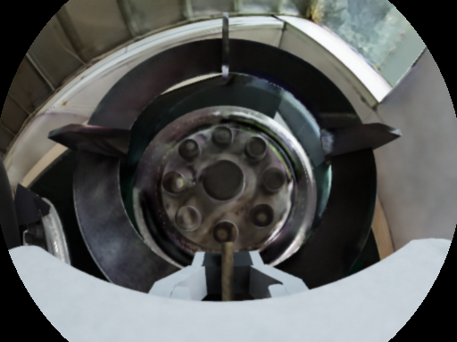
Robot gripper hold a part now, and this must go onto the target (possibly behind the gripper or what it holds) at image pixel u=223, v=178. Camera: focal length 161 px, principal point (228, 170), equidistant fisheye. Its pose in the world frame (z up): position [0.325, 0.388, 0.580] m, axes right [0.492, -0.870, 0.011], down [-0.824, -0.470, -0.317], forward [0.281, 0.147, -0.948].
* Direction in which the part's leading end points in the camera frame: [-0.02, 0.28, 0.96]
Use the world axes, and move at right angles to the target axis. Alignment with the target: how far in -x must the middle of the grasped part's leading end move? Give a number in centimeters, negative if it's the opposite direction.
0.84
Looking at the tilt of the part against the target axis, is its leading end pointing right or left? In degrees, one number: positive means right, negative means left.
-1
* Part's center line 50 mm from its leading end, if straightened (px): (224, 129)
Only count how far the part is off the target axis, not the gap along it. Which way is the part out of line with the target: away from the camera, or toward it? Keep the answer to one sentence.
It is out of line away from the camera.
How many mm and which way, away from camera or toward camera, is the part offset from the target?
8.1 mm away from the camera.
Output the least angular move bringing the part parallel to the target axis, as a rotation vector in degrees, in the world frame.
[-2, 2, 0]
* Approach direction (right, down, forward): [-0.01, 0.32, 0.95]
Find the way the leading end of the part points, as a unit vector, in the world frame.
[0.03, 0.03, -1.00]
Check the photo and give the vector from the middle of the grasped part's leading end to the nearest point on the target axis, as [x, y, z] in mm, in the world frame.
[-8.4, -1.9, 0.0]
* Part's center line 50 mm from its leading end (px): (225, 132)
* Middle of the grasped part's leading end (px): (225, 162)
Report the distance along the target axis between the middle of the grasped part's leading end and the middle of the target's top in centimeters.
Hard to tell from this far: about 1.70 to 3.40 cm. A closer look would settle it.
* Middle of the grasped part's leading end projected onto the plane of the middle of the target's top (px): (225, 170)
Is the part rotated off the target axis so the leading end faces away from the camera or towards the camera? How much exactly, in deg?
Away, 2°
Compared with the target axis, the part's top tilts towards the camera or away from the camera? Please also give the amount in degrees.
Towards, 2°
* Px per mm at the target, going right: 1.0
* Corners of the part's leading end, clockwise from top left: (113, 164), (224, 73), (336, 162), (227, 294)
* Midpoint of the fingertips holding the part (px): (227, 261)
